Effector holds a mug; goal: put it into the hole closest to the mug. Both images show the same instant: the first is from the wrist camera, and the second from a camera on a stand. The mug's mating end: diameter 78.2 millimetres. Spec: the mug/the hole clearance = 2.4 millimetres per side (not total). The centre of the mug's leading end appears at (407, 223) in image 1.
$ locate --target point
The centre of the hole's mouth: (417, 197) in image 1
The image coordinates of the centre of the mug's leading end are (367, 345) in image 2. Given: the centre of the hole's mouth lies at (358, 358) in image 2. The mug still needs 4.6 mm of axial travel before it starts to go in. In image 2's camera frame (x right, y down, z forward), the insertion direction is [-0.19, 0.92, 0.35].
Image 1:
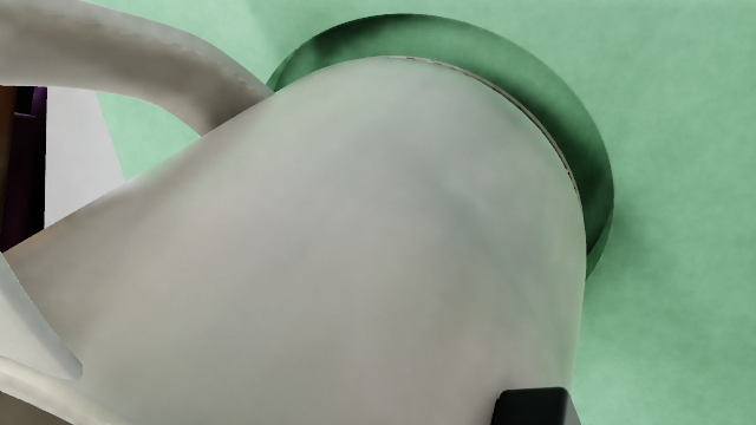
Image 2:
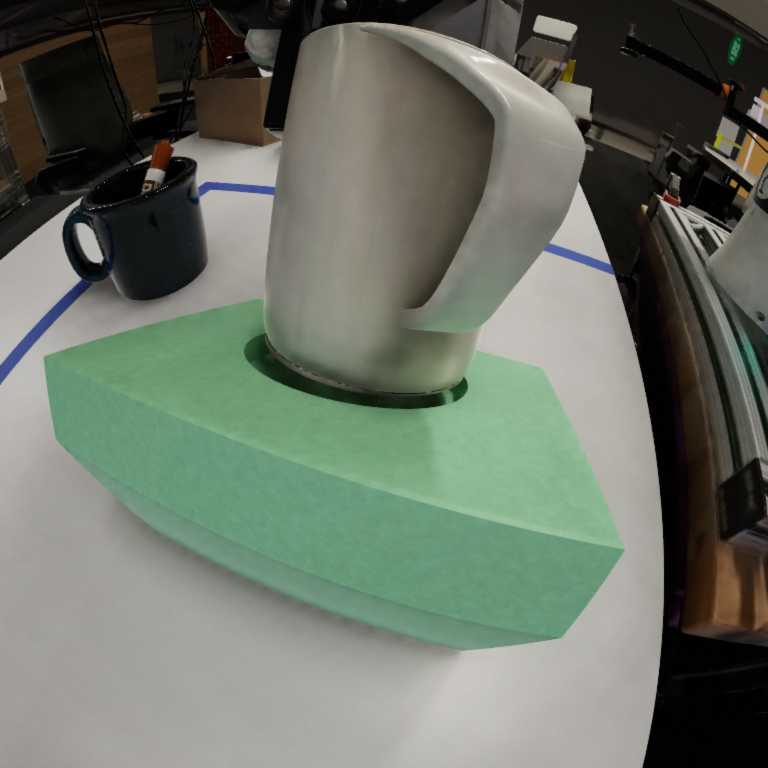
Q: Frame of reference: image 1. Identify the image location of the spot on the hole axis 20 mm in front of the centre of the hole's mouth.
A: (392, 248)

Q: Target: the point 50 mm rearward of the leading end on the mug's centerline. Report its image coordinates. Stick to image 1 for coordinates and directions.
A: (314, 362)

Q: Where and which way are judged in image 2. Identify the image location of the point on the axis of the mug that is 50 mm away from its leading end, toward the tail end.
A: (392, 212)

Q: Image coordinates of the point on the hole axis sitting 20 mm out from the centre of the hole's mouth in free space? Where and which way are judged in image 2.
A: (367, 306)

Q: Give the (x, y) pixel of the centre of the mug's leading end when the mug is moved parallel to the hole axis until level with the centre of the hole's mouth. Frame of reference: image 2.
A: (365, 357)

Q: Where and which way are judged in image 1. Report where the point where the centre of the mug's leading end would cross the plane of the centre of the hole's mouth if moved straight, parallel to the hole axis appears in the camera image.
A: (412, 212)

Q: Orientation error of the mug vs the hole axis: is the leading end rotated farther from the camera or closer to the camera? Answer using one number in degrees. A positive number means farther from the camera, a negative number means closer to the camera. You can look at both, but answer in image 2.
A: 7

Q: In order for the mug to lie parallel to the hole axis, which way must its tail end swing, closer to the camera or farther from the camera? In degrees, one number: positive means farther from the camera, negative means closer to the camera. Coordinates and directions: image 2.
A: 7

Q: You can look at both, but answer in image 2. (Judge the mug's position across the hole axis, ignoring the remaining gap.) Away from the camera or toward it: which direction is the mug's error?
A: Away from the camera.

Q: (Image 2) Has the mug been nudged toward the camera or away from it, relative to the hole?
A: Away from it
